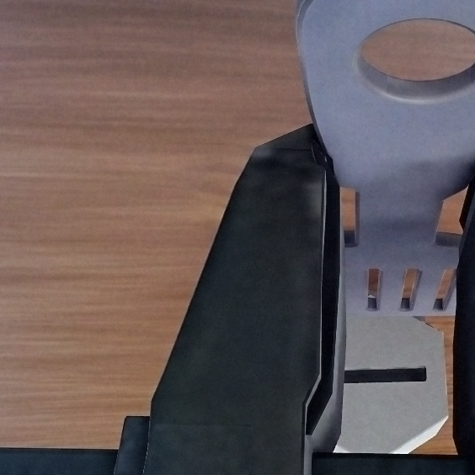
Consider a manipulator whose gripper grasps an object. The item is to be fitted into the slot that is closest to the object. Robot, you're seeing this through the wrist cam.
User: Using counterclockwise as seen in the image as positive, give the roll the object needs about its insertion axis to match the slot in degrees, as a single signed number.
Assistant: 2
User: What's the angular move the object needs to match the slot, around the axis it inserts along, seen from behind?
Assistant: 2 degrees counterclockwise
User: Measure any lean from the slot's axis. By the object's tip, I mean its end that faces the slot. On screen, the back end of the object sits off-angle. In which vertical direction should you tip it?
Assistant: Up
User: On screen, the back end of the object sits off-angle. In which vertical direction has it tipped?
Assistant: Down
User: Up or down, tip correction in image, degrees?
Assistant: Down 2°
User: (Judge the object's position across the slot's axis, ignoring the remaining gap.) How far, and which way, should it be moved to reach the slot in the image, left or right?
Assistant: 1.0 mm left
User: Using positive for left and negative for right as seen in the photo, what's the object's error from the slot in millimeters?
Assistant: -1.0 mm
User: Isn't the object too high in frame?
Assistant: No
